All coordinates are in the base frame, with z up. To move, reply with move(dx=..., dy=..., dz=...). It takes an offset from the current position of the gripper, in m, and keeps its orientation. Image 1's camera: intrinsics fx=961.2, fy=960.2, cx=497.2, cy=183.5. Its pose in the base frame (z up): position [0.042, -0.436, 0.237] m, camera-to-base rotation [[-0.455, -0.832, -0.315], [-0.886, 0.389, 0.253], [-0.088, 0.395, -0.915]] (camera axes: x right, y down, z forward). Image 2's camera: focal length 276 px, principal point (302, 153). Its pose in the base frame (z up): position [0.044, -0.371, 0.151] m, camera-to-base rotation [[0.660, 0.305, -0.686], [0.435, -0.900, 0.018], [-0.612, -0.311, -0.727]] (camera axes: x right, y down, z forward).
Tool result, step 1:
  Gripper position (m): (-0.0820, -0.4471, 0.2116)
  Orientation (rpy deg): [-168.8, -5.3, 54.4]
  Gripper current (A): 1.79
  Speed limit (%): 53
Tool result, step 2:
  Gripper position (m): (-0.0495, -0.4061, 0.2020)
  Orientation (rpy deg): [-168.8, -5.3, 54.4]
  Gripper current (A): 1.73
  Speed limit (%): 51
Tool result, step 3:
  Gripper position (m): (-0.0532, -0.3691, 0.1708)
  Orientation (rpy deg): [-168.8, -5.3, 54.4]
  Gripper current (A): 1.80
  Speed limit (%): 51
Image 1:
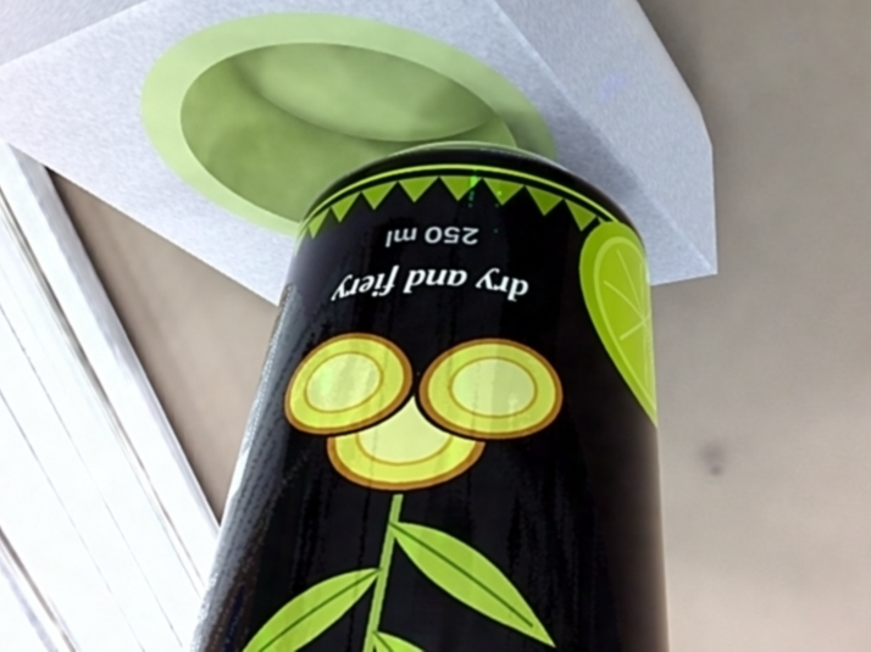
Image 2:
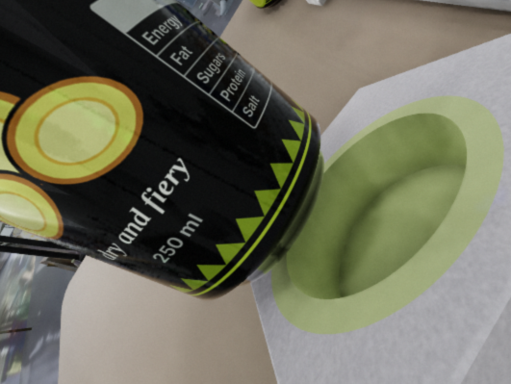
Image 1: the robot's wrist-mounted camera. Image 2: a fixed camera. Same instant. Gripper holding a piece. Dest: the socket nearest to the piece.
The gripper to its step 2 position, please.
move(dx=0.0037, dy=-0.0370, dz=0.0312)
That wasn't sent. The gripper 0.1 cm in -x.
move(dx=-0.0010, dy=0.0000, dz=0.0000)
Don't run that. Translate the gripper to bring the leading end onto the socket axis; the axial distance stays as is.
move(dx=0.0130, dy=0.0190, dz=0.0017)
